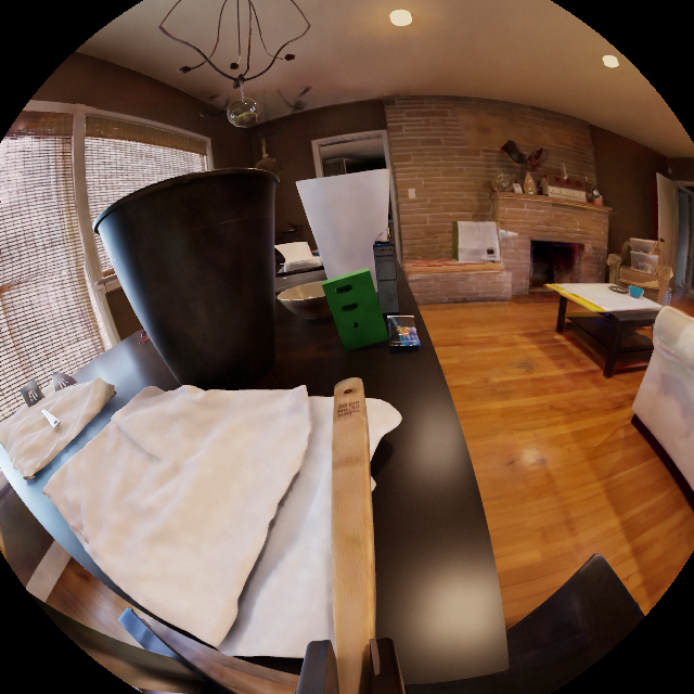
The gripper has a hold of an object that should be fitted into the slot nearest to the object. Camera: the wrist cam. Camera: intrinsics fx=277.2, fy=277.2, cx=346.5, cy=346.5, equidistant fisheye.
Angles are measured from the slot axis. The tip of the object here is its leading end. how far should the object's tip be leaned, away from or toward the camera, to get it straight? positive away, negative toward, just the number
-4°
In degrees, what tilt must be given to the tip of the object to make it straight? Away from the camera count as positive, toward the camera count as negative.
-4°
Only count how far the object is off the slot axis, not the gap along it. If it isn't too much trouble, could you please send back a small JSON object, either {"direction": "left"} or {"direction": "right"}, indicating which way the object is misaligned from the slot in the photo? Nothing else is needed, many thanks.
{"direction": "left"}
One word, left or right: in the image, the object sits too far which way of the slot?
left
